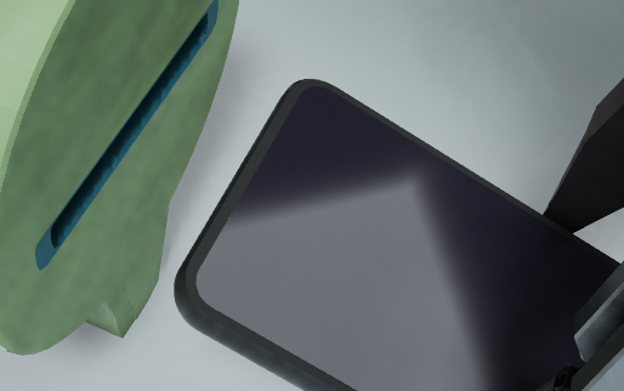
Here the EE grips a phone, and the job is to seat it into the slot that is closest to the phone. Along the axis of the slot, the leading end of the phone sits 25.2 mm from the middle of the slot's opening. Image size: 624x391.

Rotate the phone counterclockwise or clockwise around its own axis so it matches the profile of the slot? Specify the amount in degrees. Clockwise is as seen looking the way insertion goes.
0 deg
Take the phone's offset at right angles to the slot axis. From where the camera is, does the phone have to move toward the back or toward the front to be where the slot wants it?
back
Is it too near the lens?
Yes
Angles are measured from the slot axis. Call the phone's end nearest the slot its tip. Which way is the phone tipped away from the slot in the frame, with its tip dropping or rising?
rising
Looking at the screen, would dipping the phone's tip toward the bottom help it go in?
Yes
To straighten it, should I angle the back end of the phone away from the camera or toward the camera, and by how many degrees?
Toward the camera, 12 degrees
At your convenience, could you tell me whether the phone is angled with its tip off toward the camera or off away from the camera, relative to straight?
Toward
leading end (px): [233, 176]
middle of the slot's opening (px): [136, 122]
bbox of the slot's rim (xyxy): [49, 9, 208, 253]
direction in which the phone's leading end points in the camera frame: [-0.85, -0.51, -0.14]
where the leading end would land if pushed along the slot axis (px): [130, 131]
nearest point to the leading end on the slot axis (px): [239, 166]
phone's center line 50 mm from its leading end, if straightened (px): [444, 267]
